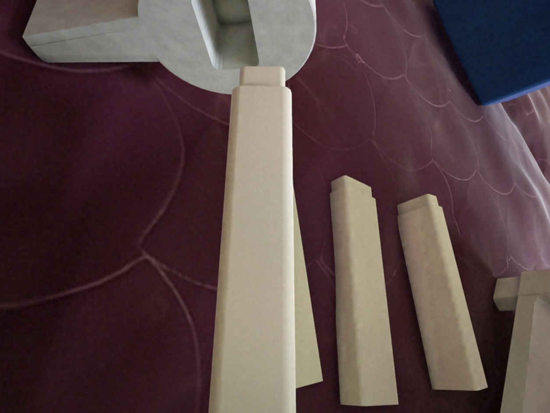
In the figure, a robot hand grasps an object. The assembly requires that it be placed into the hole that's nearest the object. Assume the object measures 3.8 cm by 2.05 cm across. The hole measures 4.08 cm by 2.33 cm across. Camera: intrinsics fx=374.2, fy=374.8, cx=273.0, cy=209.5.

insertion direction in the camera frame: [0.01, -0.91, 0.41]
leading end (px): [263, 99]
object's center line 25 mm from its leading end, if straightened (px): [262, 153]
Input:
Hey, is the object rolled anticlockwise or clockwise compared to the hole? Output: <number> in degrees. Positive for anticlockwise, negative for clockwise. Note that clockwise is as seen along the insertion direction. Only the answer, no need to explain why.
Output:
-6
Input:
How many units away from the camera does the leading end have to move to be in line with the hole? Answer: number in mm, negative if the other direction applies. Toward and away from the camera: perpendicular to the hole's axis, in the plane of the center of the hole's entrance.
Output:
6.0
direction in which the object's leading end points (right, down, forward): [0.01, -0.91, 0.42]
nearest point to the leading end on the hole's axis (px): [222, 105]
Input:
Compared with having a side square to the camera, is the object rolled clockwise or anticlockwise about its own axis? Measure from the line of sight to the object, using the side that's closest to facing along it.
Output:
anticlockwise
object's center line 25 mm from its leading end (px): [262, 152]
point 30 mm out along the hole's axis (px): [223, 86]
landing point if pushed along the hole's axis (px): [265, 27]
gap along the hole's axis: 40.0 mm
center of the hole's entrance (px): [228, 34]
